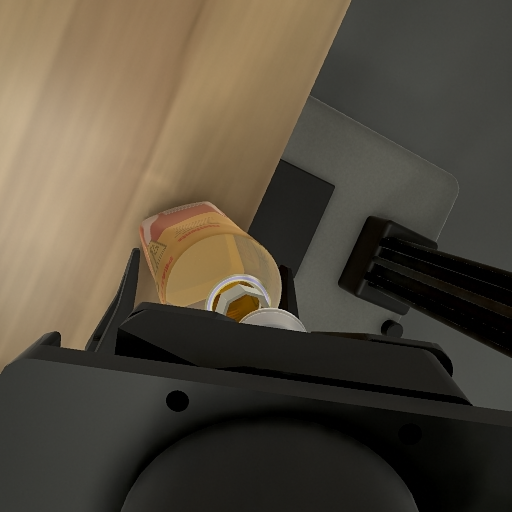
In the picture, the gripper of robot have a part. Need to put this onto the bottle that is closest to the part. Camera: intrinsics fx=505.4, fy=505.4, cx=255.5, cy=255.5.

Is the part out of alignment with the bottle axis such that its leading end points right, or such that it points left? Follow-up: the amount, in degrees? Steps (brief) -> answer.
Leading end at (270, 344)
10 mm back along its center line: (270, 355)
If it were straight, that would be at (278, 354)
The difference has a component of 8.2 px left
At about 2.62 px/mm, that's 8.2 / 2.62 = 3.1 mm
Its back end leans asin(3.1 / 10) = 18° that way, so its leading end points right
Final answer: 18° right
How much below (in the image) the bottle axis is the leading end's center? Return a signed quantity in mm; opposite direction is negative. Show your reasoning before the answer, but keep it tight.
Leading end at (270, 344), bottle at (247, 317)
Gap along the axis ≈ 32.2 mm
Pushed straight on, it lands at (247, 318)
Its miss has a component of 1.6 px toward the bottom of the picture
Scale that way ≈ 2.15 px/mm
Offset = 1.6 / 2.15 = 0.7 mm
Final answer: 0.7
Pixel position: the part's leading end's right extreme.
(309, 345)
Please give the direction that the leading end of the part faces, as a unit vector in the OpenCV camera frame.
[0.03, -0.21, 0.98]
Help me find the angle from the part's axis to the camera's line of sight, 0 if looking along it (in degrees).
22
